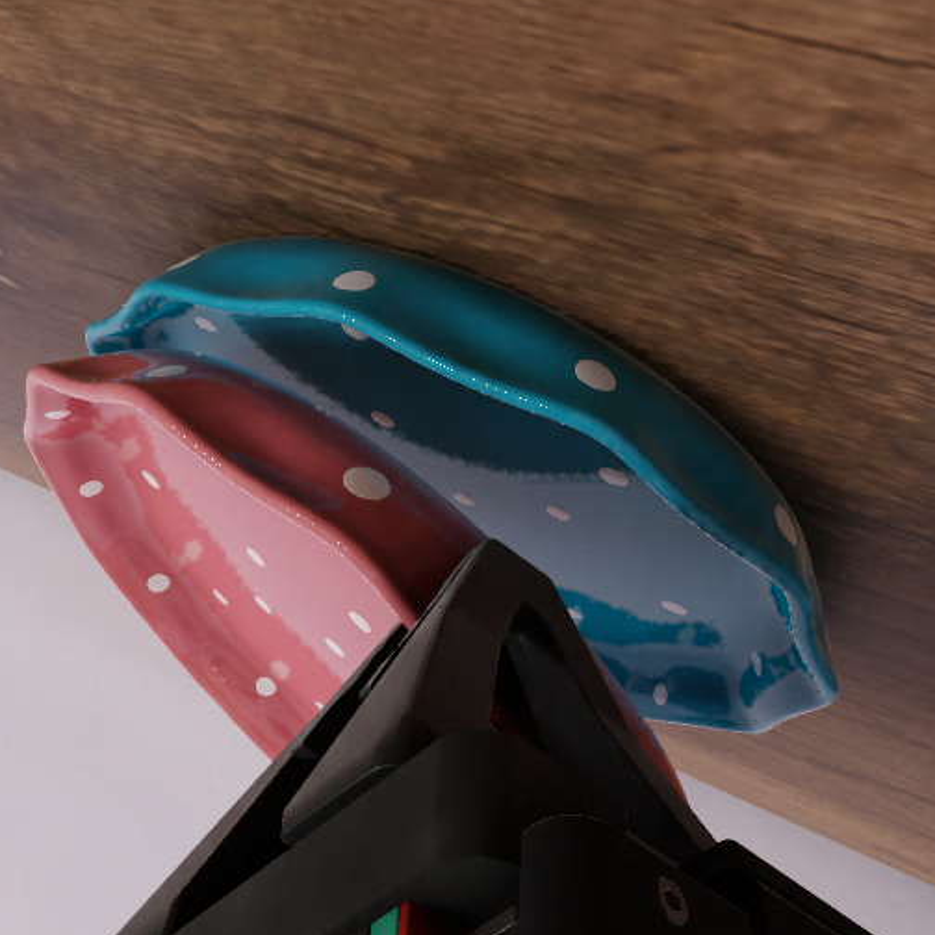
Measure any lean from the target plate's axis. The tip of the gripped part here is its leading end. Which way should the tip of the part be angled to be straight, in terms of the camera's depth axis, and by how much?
Toward the camera, 4.7°

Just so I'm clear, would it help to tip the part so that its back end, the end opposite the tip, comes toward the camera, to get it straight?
No

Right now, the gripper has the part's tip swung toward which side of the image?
Right

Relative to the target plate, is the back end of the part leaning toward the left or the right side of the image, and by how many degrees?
Toward the left side, 14.0 degrees
